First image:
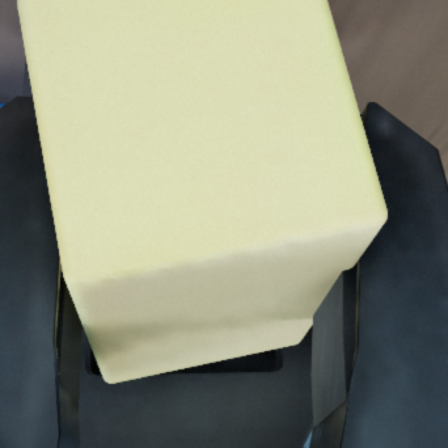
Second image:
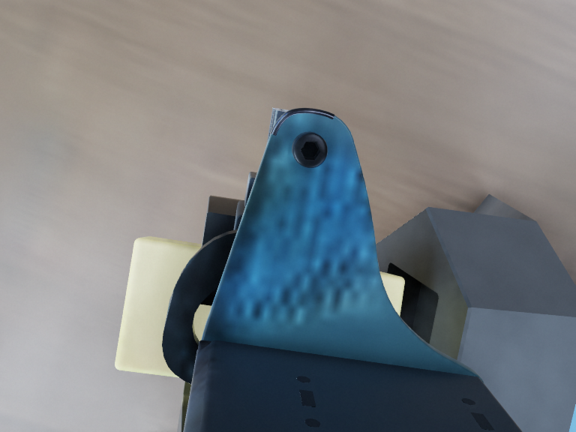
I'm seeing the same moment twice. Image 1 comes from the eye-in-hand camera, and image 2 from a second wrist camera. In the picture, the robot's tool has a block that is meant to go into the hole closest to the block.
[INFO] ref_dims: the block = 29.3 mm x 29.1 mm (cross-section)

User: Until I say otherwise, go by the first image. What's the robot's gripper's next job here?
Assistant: Swing the block's back end 8° toward the bottom of the picture, pivoting on its leading end. Twist it 11° clockwise, as seen from its back end. Then guide it straight in.
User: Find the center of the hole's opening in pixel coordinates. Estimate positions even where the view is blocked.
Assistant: x=183, y=273
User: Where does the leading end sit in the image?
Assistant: x=184, y=267
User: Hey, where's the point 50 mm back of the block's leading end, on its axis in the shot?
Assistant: x=194, y=146
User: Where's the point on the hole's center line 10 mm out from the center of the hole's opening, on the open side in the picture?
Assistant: x=184, y=267
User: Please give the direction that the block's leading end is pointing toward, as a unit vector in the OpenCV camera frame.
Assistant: [-0.06, 0.34, 0.94]
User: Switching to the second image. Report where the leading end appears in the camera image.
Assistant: x=381, y=331
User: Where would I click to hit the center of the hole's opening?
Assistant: x=400, y=333
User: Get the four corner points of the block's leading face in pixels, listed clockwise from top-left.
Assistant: x=374, y=269, x=407, y=277, x=388, y=404, x=358, y=376
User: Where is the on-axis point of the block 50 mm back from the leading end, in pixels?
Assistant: x=180, y=303
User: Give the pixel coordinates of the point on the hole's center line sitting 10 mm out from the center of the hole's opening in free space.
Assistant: x=363, y=330
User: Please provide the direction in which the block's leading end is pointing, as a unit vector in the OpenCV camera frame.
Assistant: [0.98, 0.15, 0.12]
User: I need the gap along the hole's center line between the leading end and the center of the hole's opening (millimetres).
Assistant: 5.3 mm
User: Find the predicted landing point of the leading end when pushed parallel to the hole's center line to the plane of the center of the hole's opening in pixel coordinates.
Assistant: x=400, y=332
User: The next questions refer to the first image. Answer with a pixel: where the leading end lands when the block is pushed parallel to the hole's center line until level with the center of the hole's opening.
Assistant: x=184, y=271
